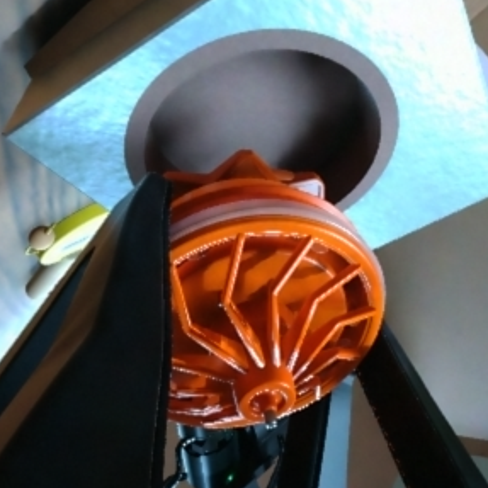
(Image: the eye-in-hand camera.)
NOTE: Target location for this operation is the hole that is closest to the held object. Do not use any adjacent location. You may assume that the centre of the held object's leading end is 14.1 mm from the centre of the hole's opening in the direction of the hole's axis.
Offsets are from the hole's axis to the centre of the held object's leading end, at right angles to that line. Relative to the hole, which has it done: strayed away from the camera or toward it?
away
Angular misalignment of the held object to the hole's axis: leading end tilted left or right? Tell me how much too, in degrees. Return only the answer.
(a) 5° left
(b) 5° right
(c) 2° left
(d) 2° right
a
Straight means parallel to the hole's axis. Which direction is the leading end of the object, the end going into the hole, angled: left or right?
left
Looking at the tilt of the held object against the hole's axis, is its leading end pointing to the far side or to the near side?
Far side
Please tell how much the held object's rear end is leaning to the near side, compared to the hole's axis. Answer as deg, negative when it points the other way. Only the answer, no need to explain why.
+14
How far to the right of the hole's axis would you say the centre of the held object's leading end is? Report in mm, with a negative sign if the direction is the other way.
-10.8
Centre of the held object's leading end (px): (234, 249)
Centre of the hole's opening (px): (266, 156)
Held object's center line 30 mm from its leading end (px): (259, 368)
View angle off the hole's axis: 43°
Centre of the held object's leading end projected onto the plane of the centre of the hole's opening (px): (229, 202)
